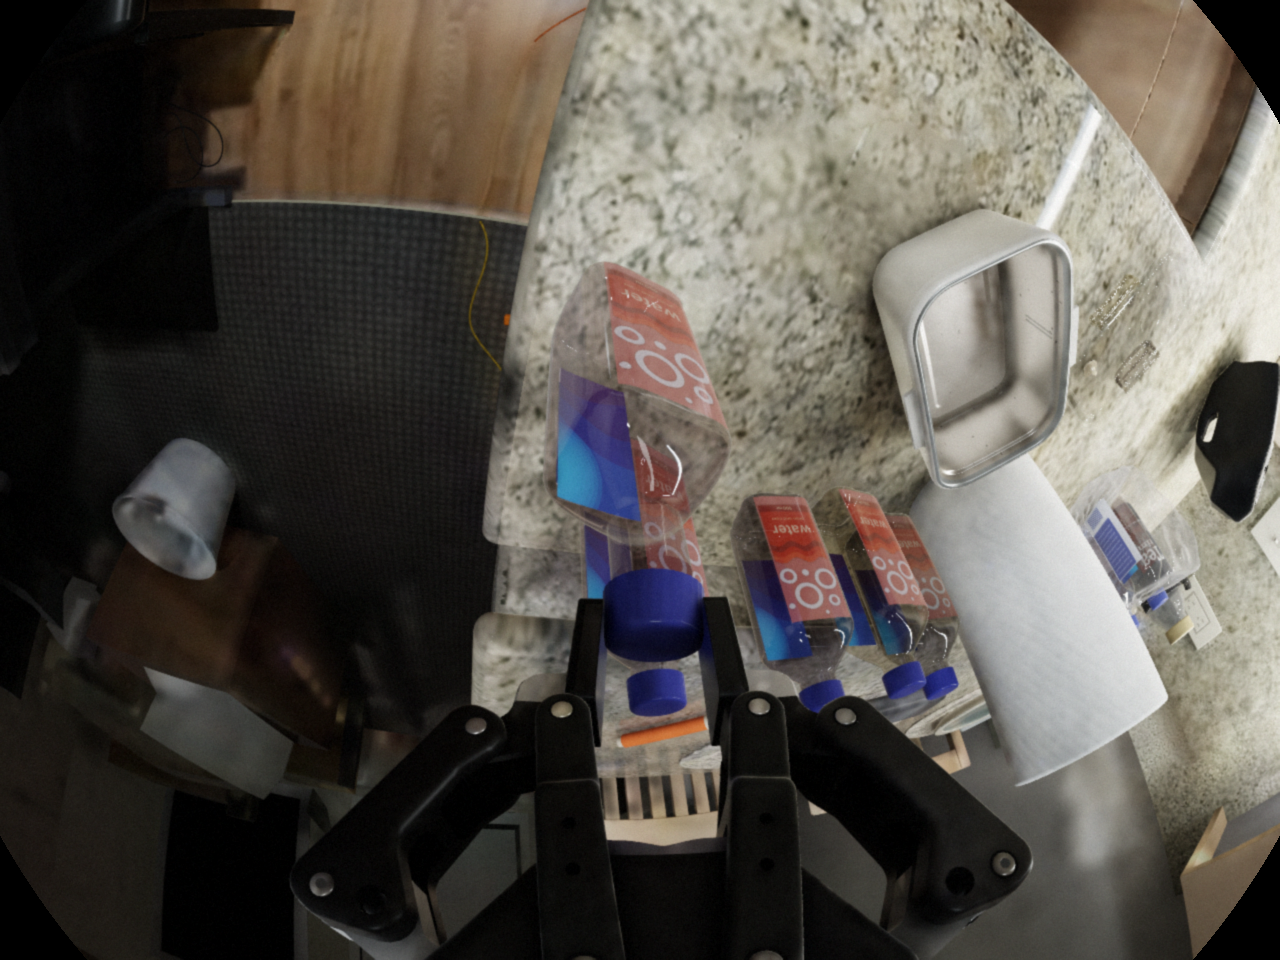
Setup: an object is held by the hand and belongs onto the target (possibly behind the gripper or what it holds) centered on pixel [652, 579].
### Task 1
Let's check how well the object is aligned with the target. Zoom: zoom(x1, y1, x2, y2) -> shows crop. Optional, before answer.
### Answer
zoom(600, 510, 780, 690)
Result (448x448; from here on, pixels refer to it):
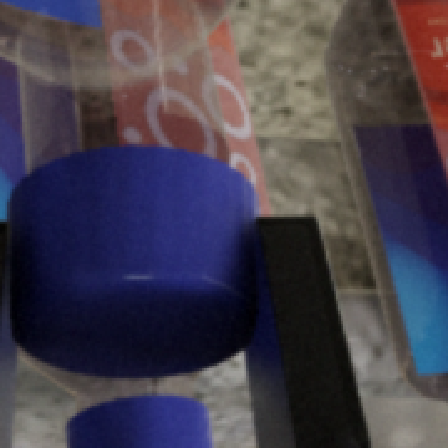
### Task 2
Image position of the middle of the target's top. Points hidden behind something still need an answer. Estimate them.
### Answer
[130, 172]
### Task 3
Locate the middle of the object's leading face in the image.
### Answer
[133, 212]
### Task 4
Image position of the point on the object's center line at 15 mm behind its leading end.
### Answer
[135, 323]
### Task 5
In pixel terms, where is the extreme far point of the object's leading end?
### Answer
[141, 268]
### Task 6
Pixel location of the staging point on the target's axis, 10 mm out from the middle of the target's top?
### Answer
[139, 241]
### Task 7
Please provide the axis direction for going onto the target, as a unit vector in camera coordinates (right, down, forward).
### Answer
[-0.10, -0.72, 0.69]
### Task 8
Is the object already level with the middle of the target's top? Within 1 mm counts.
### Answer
no
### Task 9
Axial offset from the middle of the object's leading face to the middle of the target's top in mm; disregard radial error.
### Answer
5.7 mm
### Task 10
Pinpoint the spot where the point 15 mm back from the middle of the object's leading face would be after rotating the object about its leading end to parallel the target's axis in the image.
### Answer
[148, 320]
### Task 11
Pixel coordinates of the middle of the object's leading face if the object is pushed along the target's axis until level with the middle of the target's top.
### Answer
[128, 173]
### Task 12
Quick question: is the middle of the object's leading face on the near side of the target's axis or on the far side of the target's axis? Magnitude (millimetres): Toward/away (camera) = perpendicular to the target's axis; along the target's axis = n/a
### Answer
far side, 0.1 mm
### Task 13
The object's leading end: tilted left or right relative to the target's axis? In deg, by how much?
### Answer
right, 6.1°
